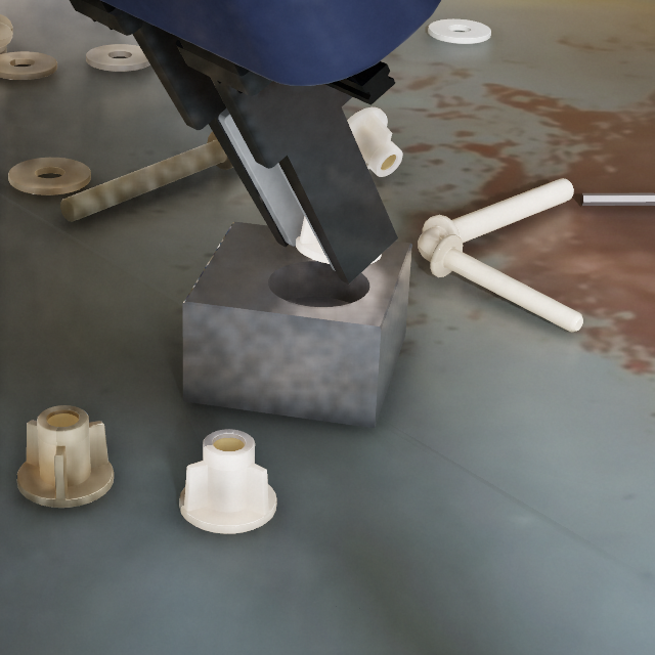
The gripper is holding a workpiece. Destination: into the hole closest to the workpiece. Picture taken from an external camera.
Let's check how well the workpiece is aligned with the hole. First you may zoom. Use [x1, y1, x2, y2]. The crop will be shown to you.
[220, 180, 440, 400]
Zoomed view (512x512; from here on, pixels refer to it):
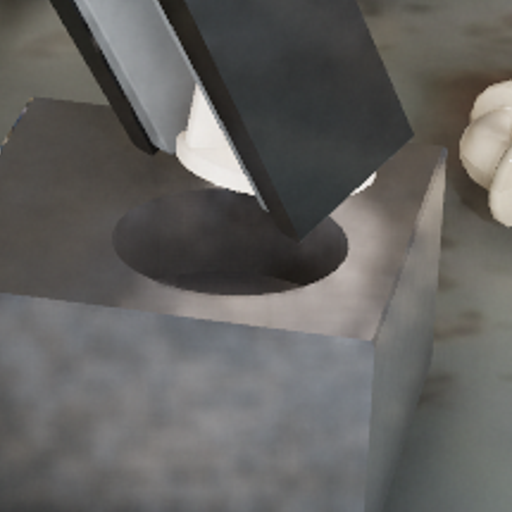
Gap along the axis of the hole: 5 mm

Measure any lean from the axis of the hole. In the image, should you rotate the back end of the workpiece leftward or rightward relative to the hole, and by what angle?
Leftward, 5.0°

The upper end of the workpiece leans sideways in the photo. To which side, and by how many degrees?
Right, 5.0°

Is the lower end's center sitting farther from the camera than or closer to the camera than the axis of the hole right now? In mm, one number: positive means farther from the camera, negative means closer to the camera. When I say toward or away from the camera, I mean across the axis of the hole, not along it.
10

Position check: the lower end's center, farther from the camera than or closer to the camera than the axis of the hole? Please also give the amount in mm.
10 mm farther
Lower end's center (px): (274, 164)
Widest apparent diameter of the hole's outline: 237 px
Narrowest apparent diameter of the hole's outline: 107 px
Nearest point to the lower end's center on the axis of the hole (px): (232, 199)

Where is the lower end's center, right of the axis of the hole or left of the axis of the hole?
Right

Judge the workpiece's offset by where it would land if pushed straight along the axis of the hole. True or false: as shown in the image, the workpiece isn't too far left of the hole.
True
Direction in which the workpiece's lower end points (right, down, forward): [-0.13, 0.91, 0.39]
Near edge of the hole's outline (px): (227, 295)

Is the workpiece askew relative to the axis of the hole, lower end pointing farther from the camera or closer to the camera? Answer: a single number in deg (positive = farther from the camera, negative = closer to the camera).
-5.5

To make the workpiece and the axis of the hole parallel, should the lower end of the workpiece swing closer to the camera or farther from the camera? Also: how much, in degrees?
5.5° farther
